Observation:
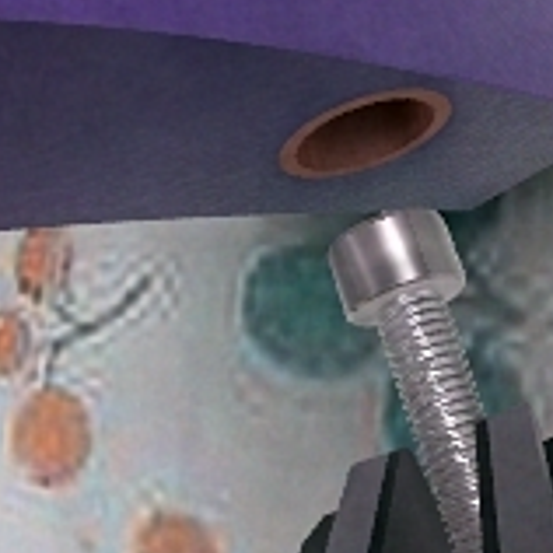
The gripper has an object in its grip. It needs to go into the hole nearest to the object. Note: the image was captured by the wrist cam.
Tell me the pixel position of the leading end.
[384, 235]
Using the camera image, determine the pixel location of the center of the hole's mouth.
[365, 136]
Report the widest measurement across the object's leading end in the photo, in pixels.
122 px
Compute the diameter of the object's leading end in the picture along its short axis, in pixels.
44 px
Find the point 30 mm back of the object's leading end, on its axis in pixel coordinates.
[456, 444]
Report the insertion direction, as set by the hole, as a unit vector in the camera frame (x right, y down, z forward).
[-0.32, -0.94, 0.09]
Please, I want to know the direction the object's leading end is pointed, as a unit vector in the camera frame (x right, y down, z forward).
[-0.31, -0.93, 0.21]
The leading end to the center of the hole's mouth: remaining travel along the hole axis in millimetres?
14 mm
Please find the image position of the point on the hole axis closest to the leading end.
[399, 228]
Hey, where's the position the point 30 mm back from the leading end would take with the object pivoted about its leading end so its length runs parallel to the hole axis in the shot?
[457, 444]
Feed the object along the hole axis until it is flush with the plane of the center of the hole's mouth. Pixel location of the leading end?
[352, 143]
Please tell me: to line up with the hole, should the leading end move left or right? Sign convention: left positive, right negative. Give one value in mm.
-2
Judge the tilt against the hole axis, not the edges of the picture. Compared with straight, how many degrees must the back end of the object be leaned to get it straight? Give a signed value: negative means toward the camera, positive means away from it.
+7°
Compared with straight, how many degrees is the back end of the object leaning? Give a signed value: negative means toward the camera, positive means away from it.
-7°
